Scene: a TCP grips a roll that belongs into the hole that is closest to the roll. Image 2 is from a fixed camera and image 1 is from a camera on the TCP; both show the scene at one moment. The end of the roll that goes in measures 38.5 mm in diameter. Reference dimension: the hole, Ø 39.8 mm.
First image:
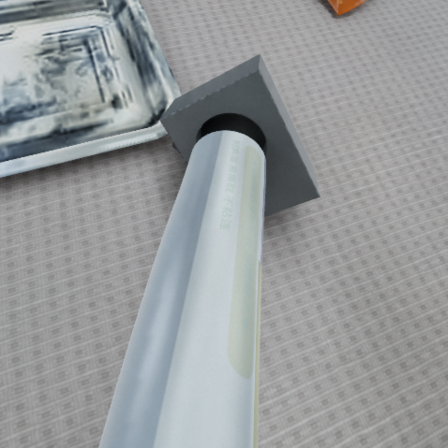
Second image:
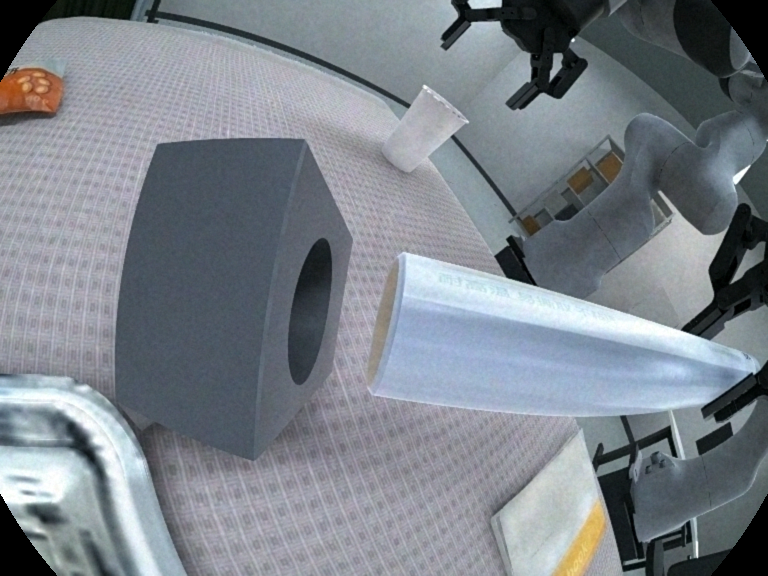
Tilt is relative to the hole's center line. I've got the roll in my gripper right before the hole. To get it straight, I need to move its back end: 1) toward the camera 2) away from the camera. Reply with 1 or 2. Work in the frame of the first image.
1
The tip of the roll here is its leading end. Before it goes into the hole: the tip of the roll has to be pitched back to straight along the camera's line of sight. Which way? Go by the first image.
Away from the lens
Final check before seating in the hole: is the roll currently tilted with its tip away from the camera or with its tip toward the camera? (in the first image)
It is tilted with its tip 7° toward the camera.
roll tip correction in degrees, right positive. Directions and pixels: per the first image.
2
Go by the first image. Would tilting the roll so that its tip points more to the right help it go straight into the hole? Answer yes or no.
yes
